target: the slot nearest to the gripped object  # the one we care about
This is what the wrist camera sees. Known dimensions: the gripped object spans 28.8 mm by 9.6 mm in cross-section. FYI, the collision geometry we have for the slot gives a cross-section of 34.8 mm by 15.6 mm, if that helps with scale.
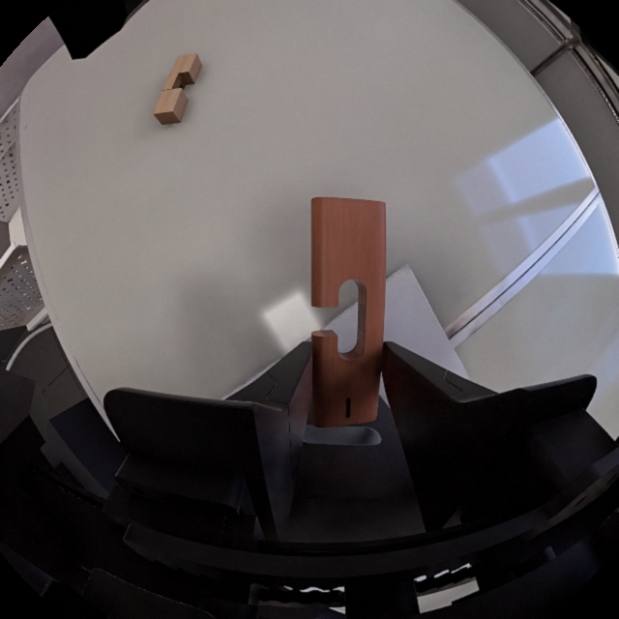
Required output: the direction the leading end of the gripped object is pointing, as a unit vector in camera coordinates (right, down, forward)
[0.00, 0.99, 0.16]

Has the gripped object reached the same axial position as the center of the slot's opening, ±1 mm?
No

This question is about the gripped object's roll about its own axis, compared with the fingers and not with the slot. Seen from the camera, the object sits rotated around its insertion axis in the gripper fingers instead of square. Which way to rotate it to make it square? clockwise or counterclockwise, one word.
clockwise

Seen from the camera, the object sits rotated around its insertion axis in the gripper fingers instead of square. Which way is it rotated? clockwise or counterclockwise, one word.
counterclockwise

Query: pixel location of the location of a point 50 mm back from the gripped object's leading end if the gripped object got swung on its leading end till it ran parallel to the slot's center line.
[360, 304]

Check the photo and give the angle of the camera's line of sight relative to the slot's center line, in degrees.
60 degrees

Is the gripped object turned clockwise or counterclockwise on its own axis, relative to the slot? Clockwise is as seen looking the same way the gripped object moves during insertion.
Counterclockwise

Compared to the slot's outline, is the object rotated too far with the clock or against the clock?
against

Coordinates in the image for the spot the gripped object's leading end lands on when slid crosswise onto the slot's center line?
[342, 418]

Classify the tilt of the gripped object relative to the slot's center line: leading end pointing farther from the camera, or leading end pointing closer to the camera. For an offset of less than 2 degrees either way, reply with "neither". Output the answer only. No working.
Farther

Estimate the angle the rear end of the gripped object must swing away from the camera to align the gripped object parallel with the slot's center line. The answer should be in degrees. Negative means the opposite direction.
6

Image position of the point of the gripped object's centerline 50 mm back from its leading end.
[348, 304]

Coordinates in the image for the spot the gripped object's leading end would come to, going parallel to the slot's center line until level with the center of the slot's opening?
[341, 435]

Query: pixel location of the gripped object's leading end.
[344, 419]

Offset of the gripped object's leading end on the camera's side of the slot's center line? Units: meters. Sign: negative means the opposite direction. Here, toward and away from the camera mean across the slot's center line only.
0.001

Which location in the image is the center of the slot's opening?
[339, 434]
